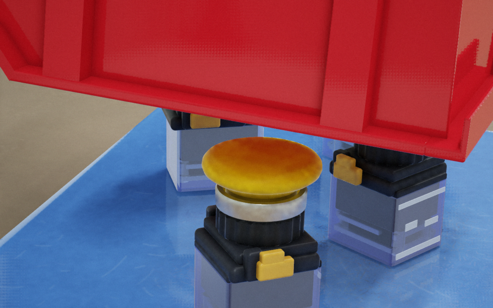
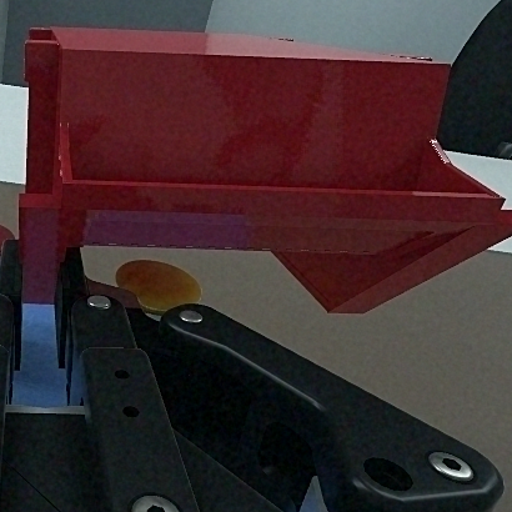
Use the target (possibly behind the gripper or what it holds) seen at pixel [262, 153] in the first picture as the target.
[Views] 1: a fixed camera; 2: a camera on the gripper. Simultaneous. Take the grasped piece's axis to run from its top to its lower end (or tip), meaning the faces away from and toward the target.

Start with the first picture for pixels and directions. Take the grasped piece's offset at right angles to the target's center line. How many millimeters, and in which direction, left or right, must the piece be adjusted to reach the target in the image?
5 mm, left
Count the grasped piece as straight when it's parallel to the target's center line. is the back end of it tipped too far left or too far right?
right
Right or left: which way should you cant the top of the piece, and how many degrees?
Left, 4 degrees
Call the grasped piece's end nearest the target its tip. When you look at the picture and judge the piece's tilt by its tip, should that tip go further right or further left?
The tip should go further right.
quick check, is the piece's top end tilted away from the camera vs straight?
yes
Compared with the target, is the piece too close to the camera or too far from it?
Too far
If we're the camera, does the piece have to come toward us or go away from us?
toward us
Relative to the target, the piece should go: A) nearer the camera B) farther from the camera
A
